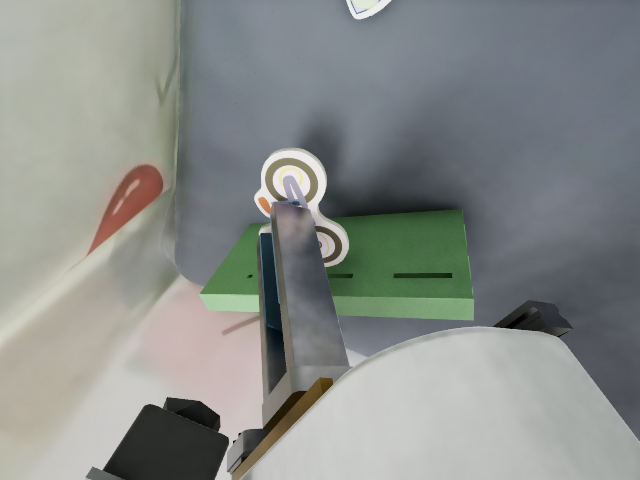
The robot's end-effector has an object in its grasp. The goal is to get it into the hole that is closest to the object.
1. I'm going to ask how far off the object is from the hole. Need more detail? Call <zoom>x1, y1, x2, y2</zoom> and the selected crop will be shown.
<zoom>260, 140, 450, 330</zoom>
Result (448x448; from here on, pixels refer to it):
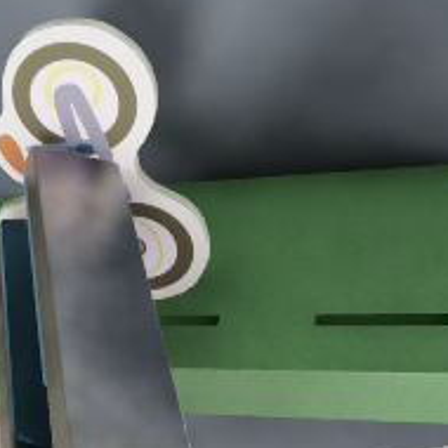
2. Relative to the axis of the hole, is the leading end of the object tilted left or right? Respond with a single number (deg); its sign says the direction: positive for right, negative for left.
1
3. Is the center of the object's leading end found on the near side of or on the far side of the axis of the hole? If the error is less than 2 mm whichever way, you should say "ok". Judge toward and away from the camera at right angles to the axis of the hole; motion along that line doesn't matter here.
Near side
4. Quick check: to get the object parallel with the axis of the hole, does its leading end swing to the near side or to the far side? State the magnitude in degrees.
0 degrees
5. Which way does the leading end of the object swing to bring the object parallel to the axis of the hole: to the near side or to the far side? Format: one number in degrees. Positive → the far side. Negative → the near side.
0
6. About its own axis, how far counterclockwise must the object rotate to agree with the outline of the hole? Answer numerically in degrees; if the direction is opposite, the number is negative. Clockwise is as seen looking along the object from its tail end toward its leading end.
-6
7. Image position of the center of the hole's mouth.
(160, 320)
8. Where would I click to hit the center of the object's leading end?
(159, 295)
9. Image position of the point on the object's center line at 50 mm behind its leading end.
(99, 113)
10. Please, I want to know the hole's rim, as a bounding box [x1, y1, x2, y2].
[102, 314, 220, 326]
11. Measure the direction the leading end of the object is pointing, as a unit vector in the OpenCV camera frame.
[0.26, 0.79, 0.56]
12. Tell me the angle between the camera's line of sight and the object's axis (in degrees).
51 degrees
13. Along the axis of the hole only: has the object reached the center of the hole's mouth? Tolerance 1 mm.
No
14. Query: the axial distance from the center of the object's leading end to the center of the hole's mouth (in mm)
10 mm
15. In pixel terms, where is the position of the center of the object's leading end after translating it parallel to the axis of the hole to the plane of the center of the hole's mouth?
(169, 326)
